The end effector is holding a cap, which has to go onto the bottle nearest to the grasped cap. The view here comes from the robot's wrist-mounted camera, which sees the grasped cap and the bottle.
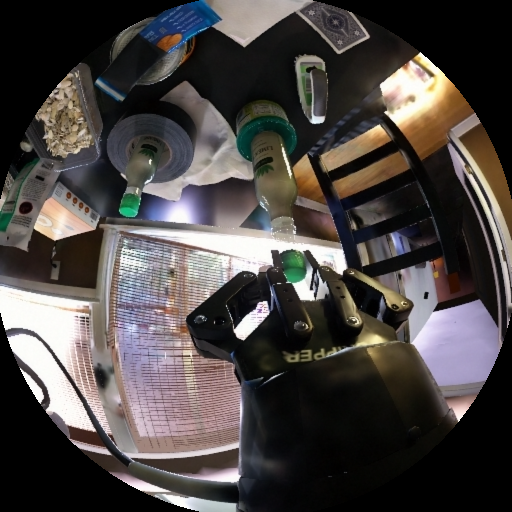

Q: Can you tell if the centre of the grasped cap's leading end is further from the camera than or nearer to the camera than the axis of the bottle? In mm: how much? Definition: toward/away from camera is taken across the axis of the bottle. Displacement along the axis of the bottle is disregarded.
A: Unclear from this view: probably between 8.0 mm nearer and 5.0 mm further. A closer look or another angle would help.

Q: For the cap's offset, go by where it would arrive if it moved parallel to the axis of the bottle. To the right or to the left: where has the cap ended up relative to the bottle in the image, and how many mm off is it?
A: To the right, 2.8 mm

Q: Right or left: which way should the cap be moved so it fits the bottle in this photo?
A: left

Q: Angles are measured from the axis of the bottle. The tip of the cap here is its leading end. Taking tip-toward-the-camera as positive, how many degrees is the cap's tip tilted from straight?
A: -24 degrees

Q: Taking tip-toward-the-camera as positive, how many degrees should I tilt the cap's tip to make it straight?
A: 24 degrees

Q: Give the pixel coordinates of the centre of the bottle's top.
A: (286, 249)

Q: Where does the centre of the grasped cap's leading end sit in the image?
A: (290, 258)

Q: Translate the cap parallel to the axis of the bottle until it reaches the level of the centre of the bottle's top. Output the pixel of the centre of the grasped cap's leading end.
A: (289, 248)

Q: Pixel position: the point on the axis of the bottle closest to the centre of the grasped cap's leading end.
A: (287, 258)
